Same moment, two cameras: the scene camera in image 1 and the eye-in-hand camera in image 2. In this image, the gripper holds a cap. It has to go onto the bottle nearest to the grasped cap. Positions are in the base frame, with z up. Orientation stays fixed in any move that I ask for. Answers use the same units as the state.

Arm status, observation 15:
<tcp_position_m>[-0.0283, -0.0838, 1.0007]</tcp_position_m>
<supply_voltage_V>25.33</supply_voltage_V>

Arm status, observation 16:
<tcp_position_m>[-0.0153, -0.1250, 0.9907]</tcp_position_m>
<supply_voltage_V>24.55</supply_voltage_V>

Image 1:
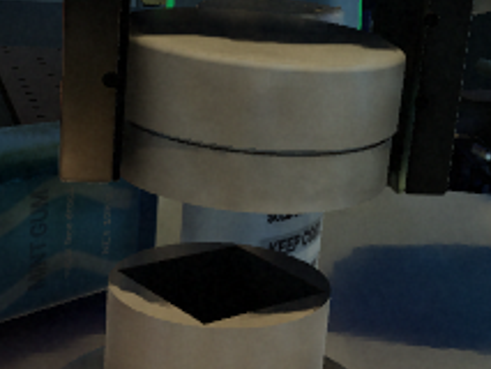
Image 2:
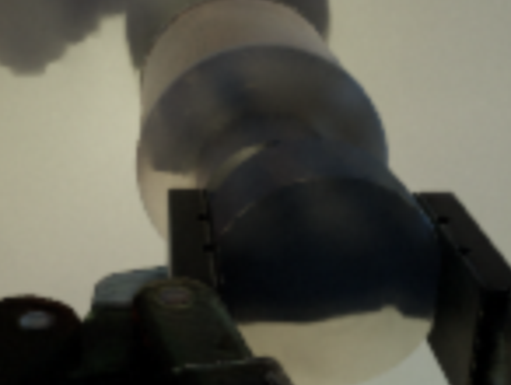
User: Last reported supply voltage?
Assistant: 24.55 V

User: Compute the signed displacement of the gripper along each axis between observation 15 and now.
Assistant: [0.0130, -0.0412, -0.0100]

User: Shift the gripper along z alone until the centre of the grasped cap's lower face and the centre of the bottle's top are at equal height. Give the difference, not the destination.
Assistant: [0.0000, 0.0000, -0.0162]
